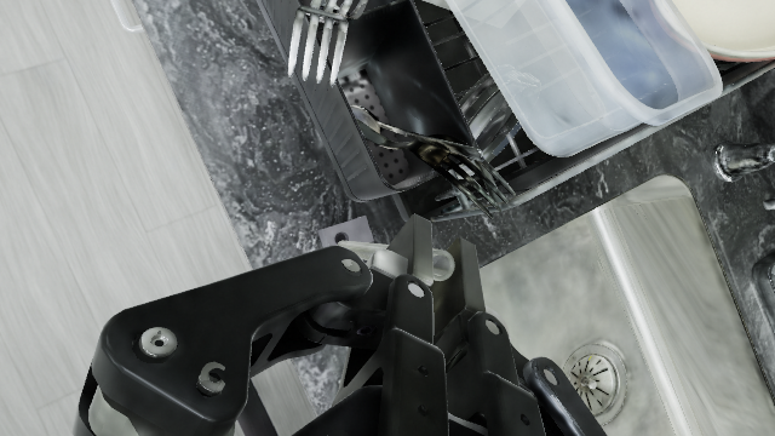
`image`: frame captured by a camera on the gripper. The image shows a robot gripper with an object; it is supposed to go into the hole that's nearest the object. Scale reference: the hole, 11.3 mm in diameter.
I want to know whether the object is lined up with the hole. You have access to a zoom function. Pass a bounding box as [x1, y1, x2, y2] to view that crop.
[270, 170, 400, 300]
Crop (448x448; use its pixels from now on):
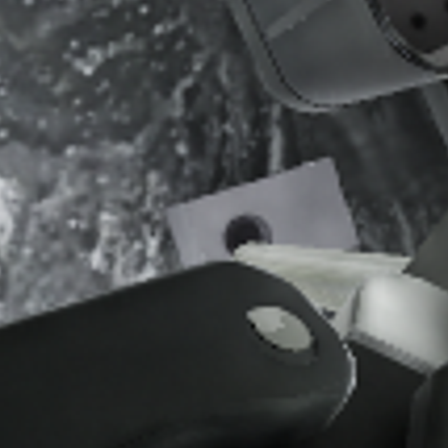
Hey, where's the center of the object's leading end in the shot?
x=252, y=264
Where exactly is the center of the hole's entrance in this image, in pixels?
x=248, y=238
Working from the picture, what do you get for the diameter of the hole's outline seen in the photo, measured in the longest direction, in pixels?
49 px
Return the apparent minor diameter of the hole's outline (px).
48 px
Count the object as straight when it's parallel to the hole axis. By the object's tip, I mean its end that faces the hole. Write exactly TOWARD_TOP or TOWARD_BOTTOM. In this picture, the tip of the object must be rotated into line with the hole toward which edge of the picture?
TOWARD_BOTTOM
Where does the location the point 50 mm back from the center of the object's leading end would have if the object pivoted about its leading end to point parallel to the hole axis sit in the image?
x=303, y=261
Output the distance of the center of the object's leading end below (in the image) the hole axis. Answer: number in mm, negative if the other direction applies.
6
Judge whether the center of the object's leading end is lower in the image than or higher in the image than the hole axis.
lower
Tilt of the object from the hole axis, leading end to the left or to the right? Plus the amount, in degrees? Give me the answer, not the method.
right, 3°
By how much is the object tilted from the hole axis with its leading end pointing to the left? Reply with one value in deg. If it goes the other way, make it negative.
-3
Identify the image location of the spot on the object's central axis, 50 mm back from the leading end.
x=291, y=272
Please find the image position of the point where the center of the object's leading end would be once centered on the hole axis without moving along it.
x=257, y=236
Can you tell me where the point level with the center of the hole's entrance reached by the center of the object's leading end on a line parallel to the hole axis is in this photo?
x=243, y=265
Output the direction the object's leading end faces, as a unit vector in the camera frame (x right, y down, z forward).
[-0.24, 0.04, 0.97]
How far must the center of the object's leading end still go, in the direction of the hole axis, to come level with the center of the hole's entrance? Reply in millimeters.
Hard to tell from nearly end-on: roughly 0 to 22 mm. A side view would help.
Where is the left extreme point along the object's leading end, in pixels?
x=230, y=264
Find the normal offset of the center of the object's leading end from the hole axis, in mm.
6 mm
